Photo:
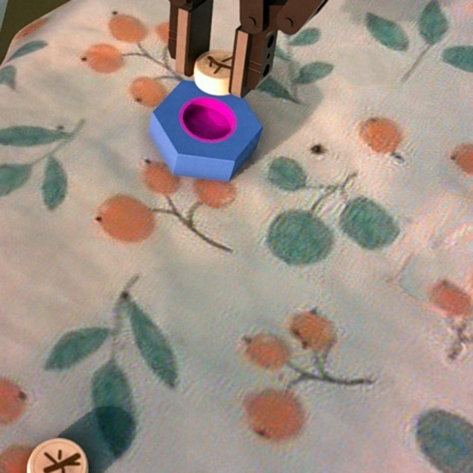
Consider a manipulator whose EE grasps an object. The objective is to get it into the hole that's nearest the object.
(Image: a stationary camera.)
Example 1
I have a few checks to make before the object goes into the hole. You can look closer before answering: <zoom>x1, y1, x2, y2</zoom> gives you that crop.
<zoom>150, 30, 270, 150</zoom>
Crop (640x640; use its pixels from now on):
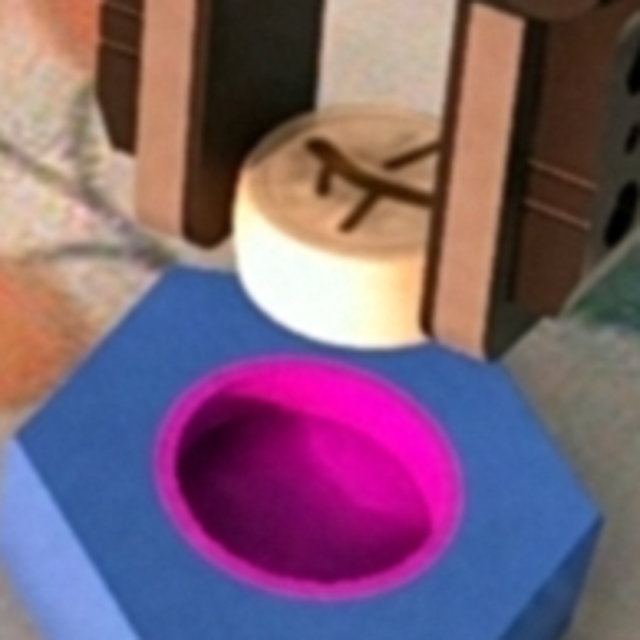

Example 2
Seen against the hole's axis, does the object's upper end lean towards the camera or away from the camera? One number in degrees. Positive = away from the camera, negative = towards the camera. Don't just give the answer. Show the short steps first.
If it were straight, the object would be seen about 43° from end-on
It's seen about 52° from end-on
Its upper end leans 52 - 43 = 9° away from the camera, so its bottom points towards the camera
Final answer: +9

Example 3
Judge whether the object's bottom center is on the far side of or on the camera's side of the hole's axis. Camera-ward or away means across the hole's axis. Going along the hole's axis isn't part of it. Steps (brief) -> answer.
Bottom at (369, 268), hole at (309, 475)
Gap along the axis ≈ 26.8 mm
Pushed straight in, it lands at (323, 451)
Its miss has a component of 27.4 px away from the camera
Scale that way ≈ 7.84 px/mm
Offset = 27.4 / 7.84 = 3.5 mm
Final answer: far side
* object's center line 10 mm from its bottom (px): (373, 182)
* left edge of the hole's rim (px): (177, 442)
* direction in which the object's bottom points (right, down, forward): [-0.05, 0.68, 0.73]
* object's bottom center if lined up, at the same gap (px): (355, 293)
